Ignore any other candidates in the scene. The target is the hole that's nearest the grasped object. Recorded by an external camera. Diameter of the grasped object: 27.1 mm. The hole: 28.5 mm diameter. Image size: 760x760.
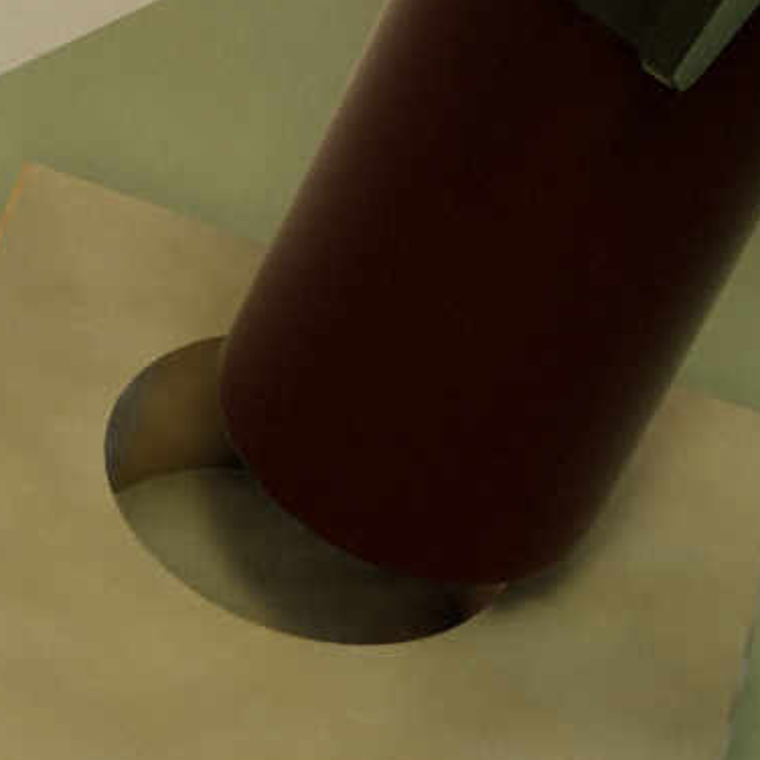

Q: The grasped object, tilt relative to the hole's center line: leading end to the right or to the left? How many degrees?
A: 5.0 deg left
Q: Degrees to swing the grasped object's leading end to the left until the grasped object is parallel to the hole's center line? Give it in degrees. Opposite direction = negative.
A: -5.0
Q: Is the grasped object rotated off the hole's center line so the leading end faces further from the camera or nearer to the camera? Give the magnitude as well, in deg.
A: 1.6 deg nearer
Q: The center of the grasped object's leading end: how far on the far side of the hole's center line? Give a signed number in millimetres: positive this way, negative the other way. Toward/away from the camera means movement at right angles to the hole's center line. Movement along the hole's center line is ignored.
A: 2
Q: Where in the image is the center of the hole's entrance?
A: [315, 485]
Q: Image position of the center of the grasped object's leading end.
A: [408, 436]
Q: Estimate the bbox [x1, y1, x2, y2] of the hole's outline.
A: [104, 333, 523, 644]
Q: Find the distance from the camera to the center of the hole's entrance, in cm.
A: 43.6 cm
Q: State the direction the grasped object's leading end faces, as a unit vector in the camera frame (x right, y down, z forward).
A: [-0.37, 0.68, 0.64]
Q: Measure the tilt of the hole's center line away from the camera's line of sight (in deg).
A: 47.3
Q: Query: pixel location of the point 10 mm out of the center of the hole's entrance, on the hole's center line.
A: [354, 378]
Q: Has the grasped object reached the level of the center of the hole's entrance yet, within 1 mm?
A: No
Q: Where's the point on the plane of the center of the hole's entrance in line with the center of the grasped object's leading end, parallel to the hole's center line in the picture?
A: [387, 494]
